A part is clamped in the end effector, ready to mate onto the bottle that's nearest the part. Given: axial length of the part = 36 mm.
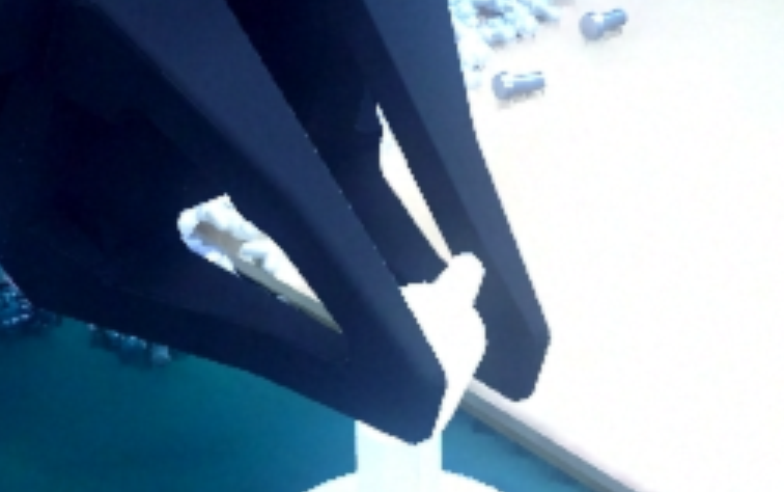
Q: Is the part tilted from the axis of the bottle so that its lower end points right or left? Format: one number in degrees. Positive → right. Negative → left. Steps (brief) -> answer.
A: Lower end at x=397, y=394
30 mm back along its center line: x=463, y=288
If it were straight, that would be at x=394, y=221
The difference has a component of 67.0 px right
At about 6.9 px/mm, that's 67.0 / 6.9 = 9.7 mm
Its top leans asin(9.7 / 30) = 19° that way, so its lower end points left
So: -19

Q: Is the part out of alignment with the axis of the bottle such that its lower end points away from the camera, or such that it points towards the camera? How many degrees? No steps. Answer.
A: 25° away

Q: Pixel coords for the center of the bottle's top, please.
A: x=398, y=419

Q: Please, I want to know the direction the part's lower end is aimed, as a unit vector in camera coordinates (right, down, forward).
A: [-0.31, 0.56, 0.76]

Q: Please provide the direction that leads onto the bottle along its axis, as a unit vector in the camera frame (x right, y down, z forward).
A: [0.02, 0.87, 0.49]

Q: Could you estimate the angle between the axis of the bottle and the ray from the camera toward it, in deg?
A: 57

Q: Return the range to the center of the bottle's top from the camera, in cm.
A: 72.4 cm

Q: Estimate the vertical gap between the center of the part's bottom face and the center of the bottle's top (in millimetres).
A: 4.5

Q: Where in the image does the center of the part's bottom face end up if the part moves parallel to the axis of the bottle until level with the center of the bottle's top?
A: x=398, y=419
